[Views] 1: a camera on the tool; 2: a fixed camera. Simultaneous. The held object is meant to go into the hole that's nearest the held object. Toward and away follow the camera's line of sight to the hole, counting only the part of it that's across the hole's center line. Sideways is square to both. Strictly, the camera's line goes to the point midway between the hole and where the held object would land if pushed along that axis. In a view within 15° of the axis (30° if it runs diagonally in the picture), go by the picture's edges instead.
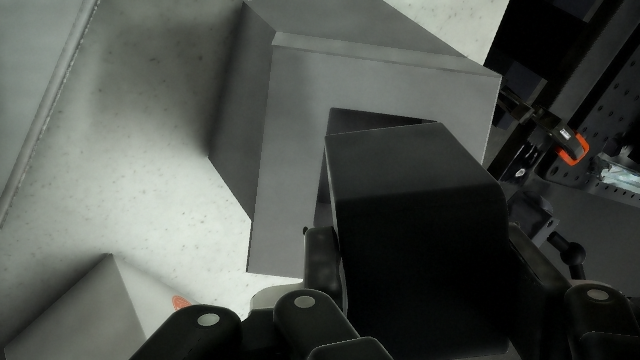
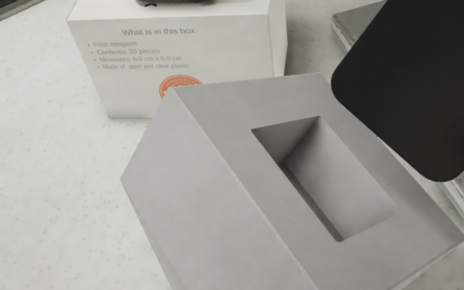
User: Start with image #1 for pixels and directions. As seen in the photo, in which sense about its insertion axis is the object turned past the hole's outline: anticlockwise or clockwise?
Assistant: anticlockwise

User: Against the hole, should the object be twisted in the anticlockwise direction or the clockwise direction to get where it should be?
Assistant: clockwise

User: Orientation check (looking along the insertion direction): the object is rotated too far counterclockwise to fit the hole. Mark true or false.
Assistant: True

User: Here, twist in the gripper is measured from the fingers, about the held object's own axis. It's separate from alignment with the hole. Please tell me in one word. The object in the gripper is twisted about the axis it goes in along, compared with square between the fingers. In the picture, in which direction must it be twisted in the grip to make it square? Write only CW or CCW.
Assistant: CW

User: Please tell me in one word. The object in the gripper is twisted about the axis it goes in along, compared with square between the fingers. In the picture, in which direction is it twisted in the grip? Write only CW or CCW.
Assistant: CCW

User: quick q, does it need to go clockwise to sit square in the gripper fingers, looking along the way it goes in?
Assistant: yes

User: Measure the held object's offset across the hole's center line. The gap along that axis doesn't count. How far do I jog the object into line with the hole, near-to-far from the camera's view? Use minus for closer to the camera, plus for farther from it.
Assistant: +5.7 mm

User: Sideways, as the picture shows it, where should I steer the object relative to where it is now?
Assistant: Further left
